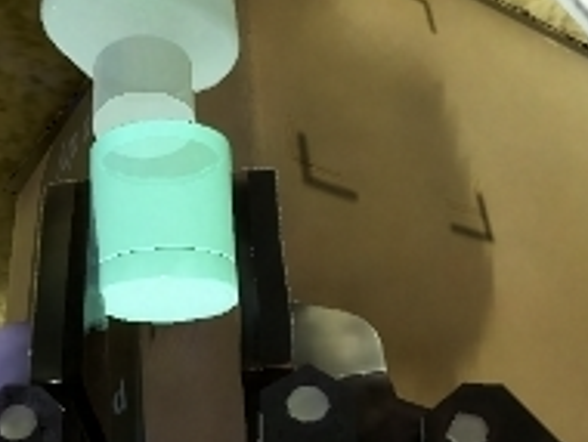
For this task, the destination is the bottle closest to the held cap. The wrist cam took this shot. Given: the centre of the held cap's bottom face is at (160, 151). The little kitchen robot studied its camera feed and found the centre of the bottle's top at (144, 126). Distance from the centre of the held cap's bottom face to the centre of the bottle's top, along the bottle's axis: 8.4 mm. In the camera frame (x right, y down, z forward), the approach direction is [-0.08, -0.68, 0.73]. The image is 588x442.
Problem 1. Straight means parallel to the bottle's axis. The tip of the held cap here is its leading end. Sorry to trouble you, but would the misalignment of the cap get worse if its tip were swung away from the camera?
No
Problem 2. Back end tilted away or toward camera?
away
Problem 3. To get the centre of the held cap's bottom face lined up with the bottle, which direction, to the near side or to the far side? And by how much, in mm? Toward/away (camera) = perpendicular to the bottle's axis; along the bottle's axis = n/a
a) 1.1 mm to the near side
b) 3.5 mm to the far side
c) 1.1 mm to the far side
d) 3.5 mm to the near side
b
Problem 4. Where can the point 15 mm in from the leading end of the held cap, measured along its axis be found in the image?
(163, 238)
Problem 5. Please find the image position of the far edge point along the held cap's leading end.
(160, 180)
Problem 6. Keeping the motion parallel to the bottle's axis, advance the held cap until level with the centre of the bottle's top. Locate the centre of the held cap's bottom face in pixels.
(158, 112)
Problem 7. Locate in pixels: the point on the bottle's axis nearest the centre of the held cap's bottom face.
(145, 165)
